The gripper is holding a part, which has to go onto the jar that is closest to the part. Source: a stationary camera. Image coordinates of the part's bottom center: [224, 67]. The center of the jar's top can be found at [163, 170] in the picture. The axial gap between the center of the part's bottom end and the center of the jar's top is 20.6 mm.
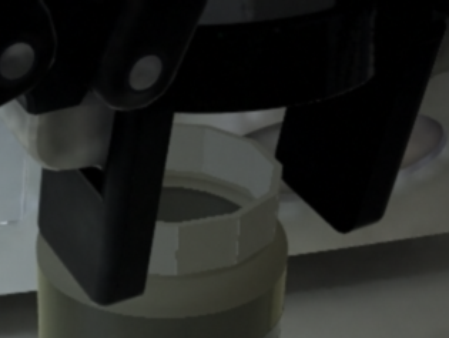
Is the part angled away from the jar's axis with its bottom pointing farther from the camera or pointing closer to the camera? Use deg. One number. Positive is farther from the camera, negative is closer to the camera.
-6

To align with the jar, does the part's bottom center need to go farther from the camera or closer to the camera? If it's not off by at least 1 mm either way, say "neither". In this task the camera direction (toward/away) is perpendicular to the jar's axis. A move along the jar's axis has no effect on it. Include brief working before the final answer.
Bottom at [224, 67], jar at [163, 170]
Gap along the axis ≈ 20.6 mm
Pushed straight on, it lands at [217, 191]
Its miss has a component of 20.5 px closer to the camera
Scale that way ≈ 2.81 px/mm
Offset = 20.5 / 2.81 = 7.3 mm
So: farther

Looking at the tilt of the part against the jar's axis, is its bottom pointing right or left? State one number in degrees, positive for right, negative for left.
4

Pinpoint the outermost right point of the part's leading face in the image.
[379, 60]

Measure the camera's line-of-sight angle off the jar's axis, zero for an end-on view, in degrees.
64 deg

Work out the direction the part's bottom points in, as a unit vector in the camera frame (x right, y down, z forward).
[0.09, 0.88, 0.46]

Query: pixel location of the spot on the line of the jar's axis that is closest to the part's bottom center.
[166, 49]

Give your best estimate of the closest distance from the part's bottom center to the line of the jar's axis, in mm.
11.4 mm
